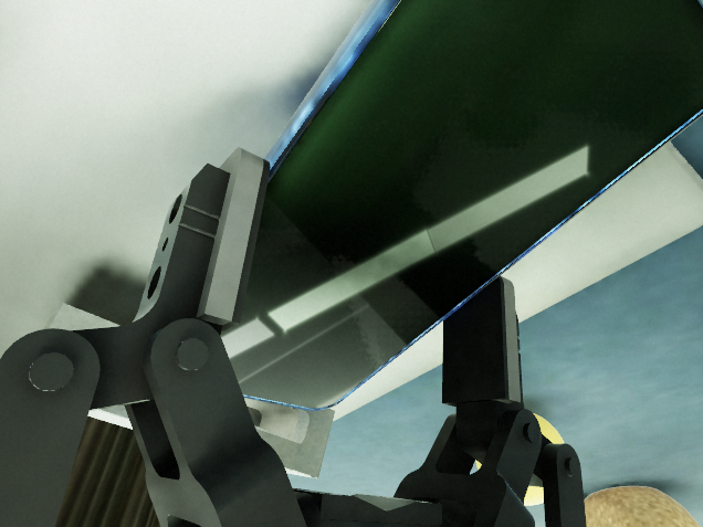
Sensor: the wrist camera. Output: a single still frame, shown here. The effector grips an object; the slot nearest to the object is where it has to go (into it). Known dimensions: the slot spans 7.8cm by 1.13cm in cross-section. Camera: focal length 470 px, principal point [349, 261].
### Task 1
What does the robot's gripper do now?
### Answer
Swing the object's back end 23° toward the bottom of the picture and 9° toward the viewer, pivoting on its leading end. Turn it 9° clockwise, as seen from its back end. Move the object 1 mm toward the bottom of the picture and 4 mm toward the viewer. Then slide it straight in.
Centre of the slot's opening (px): [210, 393]
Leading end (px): [238, 386]
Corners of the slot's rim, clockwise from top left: [114, 340], [300, 411], [292, 438], [98, 371]
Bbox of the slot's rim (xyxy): [98, 340, 300, 438]
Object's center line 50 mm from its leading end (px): [315, 308]
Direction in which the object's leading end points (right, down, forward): [-0.59, 0.61, 0.53]
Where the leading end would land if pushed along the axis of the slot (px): [221, 389]
